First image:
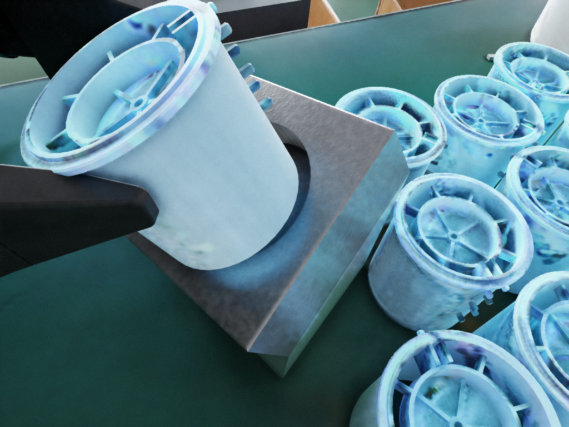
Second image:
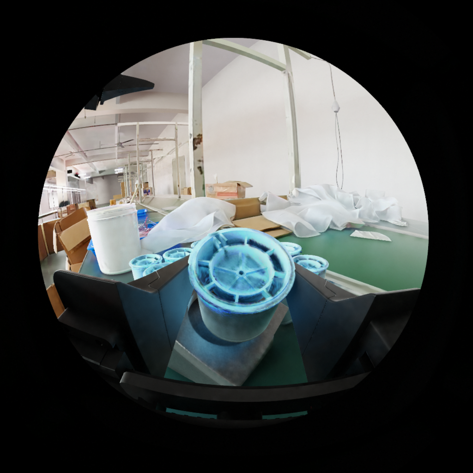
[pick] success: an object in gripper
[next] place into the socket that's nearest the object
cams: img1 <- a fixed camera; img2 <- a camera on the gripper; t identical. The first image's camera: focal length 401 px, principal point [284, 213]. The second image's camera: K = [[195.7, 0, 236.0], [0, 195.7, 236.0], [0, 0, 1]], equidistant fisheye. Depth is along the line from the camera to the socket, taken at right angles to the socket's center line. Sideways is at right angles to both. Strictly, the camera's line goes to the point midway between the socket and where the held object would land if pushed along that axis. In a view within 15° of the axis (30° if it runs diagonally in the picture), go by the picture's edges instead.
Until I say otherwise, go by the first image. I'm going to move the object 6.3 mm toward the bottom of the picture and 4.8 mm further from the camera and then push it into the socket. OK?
Not yet. That move goes the wrong way. Swing the object's tail end 9° toward the bottom of the picture and 6° nearer to the camera, pivoting on its leading end. Shift the object 6.3 mm toward the top of the picture and 4.8 mm further from the camera. Then slide it straight in.
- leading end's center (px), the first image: [228, 200]
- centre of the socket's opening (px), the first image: [240, 186]
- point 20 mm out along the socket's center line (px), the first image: [207, 160]
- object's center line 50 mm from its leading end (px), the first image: [125, 88]
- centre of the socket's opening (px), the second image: [224, 311]
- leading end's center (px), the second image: [236, 309]
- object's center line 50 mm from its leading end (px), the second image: [241, 267]
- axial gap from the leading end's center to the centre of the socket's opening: 6.0 mm
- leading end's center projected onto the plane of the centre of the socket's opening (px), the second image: [234, 312]
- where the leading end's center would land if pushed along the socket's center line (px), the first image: [237, 207]
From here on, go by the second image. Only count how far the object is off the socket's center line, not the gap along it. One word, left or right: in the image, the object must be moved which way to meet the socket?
left
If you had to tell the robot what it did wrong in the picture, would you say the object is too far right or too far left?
I'd say it's too far right.
